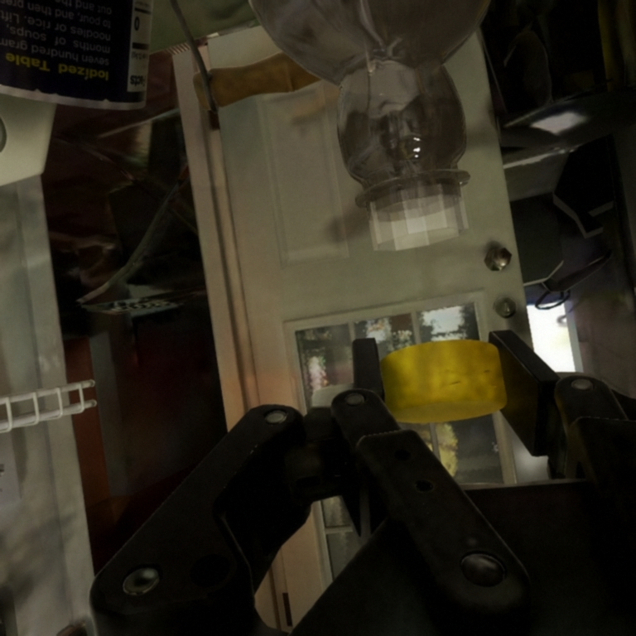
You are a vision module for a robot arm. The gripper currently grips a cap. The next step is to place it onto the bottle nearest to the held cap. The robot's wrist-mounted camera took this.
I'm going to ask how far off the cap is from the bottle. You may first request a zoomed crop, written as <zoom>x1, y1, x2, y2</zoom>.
<zoom>250, 120, 560, 430</zoom>
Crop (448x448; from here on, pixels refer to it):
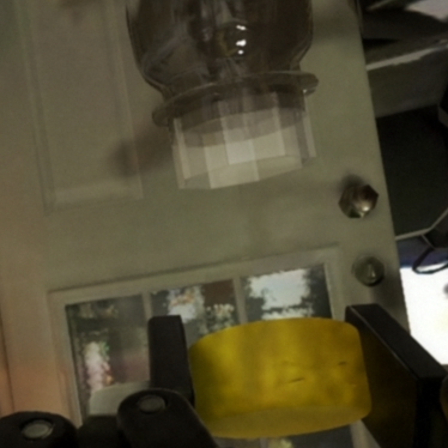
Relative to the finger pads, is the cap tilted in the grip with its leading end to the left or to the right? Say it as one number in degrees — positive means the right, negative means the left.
-1
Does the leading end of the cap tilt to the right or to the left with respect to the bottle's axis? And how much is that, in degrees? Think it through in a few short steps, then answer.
Leading end at (271, 344)
10 mm back along its center line: (278, 392)
If it were straight, that would be at (279, 392)
The difference has a component of 0.8 px to the left
At about 5.08 px/mm, that's 0.8 / 5.08 = 0.2 mm
Its back end leans asin(0.2 / 10) = 1° that way, so its leading end points to the right
So: Right, 1°
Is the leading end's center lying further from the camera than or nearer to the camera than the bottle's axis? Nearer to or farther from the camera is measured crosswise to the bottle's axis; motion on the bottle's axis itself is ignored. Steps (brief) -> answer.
Leading end at (271, 344), bottle at (245, 174)
Gap along the axis ≈ 35.7 mm
Pushed straight on, it lands at (242, 172)
Its miss has a component of 1.8 px nearer to the camera
Scale that way ≈ 0.78 px/mm
Offset = 1.8 / 0.78 = 2.3 mm
So: Nearer
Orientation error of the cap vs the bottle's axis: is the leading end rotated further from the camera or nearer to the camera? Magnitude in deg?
Further, 19°
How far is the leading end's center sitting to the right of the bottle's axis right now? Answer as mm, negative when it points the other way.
-0.6
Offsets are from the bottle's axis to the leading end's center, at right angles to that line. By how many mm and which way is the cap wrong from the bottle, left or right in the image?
0.6 mm left
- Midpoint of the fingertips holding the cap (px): (261, 346)
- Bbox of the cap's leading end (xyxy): [187, 316, 357, 366]
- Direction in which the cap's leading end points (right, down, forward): [-0.06, -0.93, 0.36]
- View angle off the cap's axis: 74°
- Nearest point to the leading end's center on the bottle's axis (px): (274, 343)
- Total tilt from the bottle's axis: 19°
